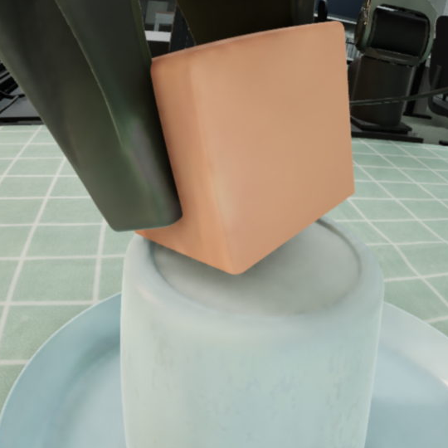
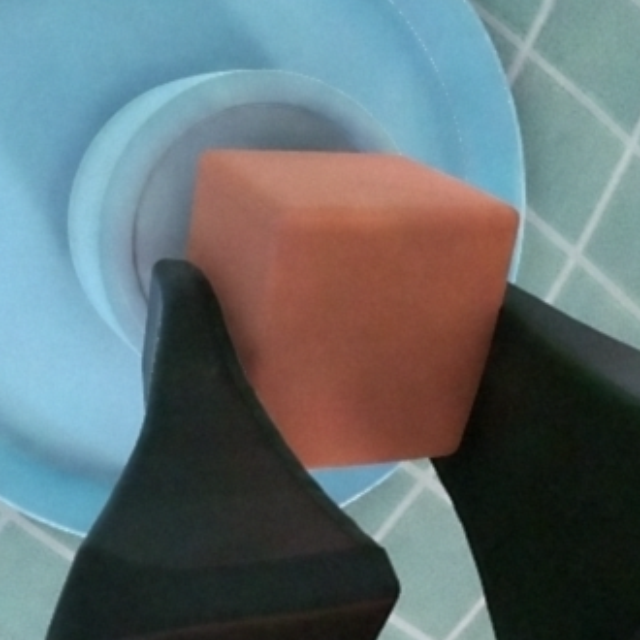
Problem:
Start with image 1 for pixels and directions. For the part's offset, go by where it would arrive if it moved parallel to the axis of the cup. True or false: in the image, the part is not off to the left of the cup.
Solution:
False
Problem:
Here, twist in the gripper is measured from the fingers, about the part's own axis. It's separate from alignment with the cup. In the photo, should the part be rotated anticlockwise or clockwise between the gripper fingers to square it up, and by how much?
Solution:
It should be rotated 5° anticlockwise between the fingers.
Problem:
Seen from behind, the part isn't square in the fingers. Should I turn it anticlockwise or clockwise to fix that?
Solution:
anticlockwise
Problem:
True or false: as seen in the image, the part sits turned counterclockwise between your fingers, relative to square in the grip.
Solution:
False
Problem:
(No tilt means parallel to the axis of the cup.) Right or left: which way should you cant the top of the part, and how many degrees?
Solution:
Right, 17 degrees
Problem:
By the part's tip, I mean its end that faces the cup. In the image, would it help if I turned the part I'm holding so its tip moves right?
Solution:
No
